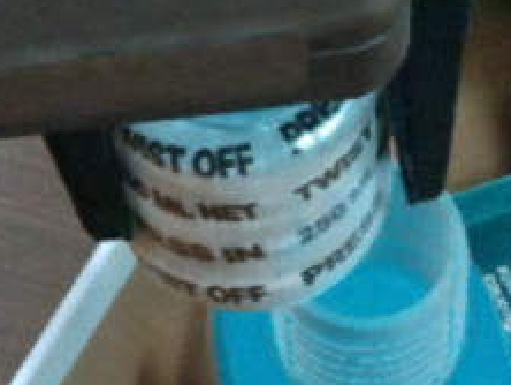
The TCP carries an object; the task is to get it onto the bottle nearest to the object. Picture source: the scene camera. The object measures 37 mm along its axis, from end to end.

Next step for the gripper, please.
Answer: Shift the object 13 mm right and 5 mm closer to the camera. Then guide it straight on.
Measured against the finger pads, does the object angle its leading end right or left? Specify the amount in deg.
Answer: 1° right
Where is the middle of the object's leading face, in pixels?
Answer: (255, 200)
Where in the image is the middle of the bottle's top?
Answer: (367, 240)
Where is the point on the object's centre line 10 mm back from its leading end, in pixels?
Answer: (251, 160)
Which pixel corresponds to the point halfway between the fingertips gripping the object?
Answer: (253, 187)
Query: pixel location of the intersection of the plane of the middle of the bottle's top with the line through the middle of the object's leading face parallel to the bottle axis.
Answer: (256, 211)
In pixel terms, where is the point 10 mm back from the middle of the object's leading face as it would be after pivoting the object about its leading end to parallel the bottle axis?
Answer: (251, 160)
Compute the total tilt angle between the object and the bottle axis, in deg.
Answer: 0
